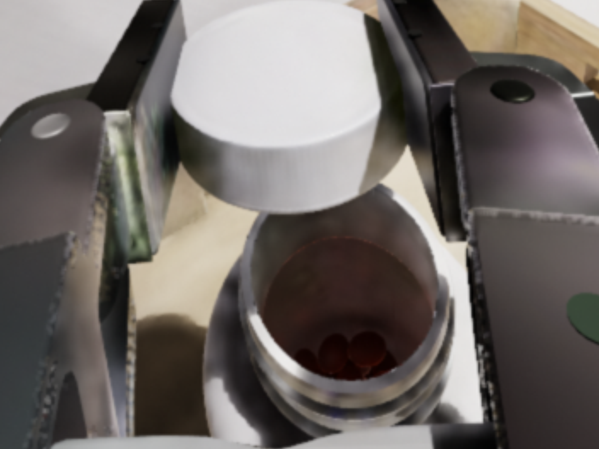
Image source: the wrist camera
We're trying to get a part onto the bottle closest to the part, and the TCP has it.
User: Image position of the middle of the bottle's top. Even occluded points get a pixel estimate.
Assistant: (340, 265)
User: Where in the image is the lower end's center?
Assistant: (290, 116)
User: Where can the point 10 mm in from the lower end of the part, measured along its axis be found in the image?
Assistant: (284, 65)
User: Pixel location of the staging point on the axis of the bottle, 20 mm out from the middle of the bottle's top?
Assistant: (331, 186)
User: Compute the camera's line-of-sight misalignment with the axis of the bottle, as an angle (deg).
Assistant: 30°
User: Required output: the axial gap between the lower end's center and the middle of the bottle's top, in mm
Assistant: 22.7 mm
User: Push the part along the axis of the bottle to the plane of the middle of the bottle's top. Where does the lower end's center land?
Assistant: (303, 202)
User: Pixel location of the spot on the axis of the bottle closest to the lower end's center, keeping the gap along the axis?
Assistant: (330, 175)
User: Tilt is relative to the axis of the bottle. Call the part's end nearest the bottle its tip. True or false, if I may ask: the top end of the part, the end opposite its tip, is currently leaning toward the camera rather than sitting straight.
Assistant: False
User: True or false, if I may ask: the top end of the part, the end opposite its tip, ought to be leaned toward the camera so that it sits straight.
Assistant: True
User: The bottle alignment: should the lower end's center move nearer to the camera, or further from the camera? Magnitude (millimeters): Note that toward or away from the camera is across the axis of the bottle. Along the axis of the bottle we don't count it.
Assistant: Nearer, 11.6 mm
